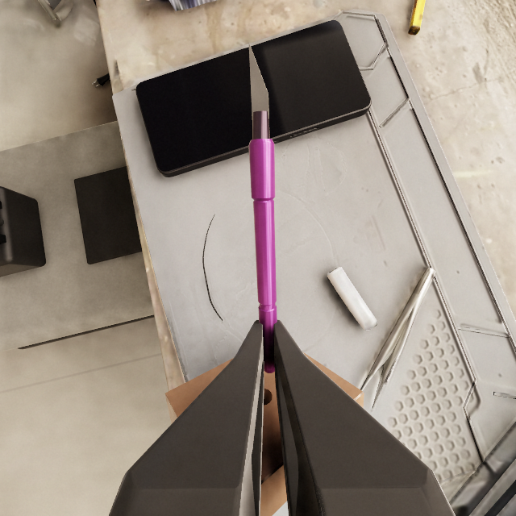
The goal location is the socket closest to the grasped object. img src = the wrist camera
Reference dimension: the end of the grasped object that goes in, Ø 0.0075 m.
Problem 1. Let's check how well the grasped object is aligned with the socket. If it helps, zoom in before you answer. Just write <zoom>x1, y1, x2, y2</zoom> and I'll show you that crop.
<zoom>200, 300, 340, 440</zoom>
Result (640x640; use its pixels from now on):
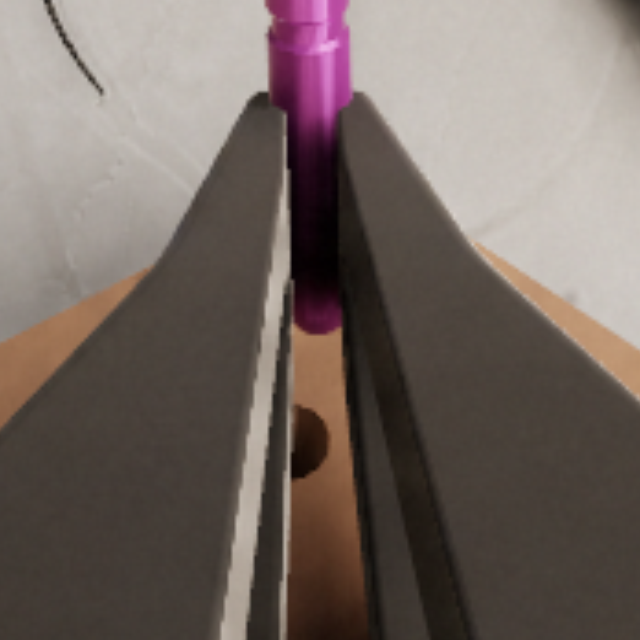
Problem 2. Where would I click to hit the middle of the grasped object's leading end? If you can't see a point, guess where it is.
(318, 315)
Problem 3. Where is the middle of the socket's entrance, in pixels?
(281, 441)
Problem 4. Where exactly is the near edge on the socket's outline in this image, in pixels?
(283, 482)
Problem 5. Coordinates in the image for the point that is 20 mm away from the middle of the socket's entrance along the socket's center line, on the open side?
(268, 272)
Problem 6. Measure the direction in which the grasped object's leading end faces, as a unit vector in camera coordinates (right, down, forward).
[0.04, 0.94, 0.33]
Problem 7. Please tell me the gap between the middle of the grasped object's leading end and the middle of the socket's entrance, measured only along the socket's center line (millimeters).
12.6 mm
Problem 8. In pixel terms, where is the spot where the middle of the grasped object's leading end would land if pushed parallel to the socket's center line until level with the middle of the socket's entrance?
(325, 418)
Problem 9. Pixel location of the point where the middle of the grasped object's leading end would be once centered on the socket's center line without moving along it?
(273, 336)
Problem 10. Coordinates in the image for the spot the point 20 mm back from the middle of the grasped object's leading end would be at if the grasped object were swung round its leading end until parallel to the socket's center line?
(307, 138)
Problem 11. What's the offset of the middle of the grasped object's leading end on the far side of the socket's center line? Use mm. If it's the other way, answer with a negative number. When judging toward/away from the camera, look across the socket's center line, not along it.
2.4
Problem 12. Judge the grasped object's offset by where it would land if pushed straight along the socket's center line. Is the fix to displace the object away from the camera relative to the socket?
No
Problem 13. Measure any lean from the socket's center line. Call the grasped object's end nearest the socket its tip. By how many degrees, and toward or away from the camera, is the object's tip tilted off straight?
2 degrees, away from the camera.
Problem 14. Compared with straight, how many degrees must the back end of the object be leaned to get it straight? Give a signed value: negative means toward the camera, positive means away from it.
+2°
